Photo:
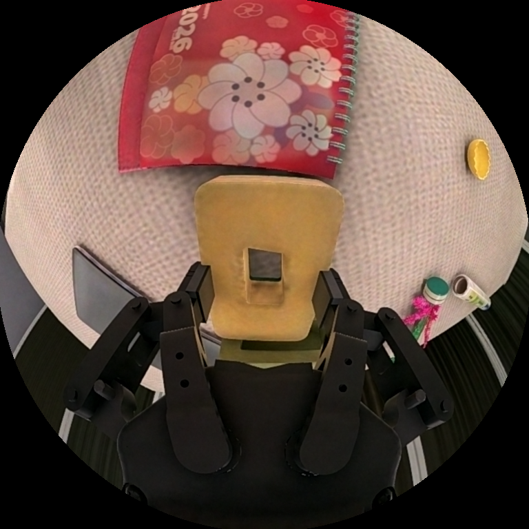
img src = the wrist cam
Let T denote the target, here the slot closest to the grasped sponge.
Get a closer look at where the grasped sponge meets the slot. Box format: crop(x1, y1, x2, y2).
crop(120, 150, 400, 430)
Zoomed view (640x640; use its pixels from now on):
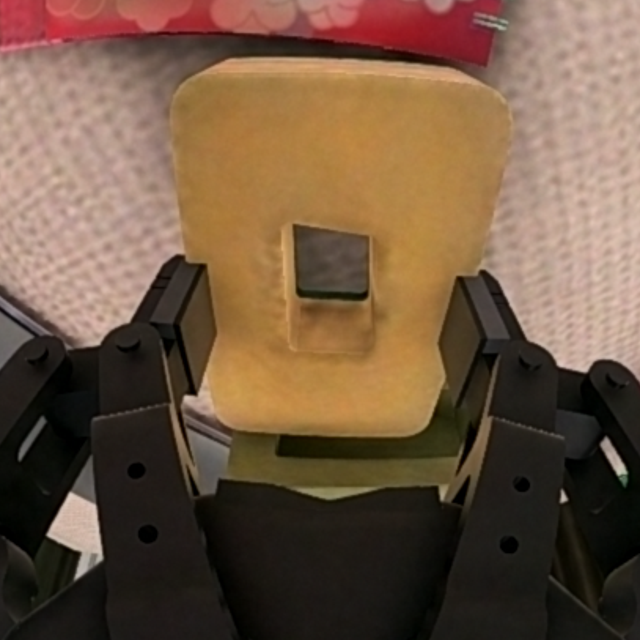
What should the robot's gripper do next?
Move the grasped sponge 22 mm to the right and 2 mm toward the viewer. Then guide it straight in.
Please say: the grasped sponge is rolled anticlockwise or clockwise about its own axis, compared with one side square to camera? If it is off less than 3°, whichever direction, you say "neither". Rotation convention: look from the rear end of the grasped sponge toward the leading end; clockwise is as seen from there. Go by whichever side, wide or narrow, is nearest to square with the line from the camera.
neither
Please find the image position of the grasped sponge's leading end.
[322, 404]
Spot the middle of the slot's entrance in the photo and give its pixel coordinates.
[380, 422]
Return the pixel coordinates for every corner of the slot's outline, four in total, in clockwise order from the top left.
[280, 385], [467, 388], [485, 454], [274, 456]
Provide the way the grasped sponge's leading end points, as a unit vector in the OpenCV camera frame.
[-0.05, 0.83, 0.55]
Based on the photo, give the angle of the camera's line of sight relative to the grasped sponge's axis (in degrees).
37
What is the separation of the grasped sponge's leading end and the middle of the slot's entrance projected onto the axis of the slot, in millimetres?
1
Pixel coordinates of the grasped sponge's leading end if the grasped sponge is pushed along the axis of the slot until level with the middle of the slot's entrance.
[322, 406]
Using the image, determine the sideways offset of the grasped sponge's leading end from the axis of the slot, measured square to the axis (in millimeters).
22
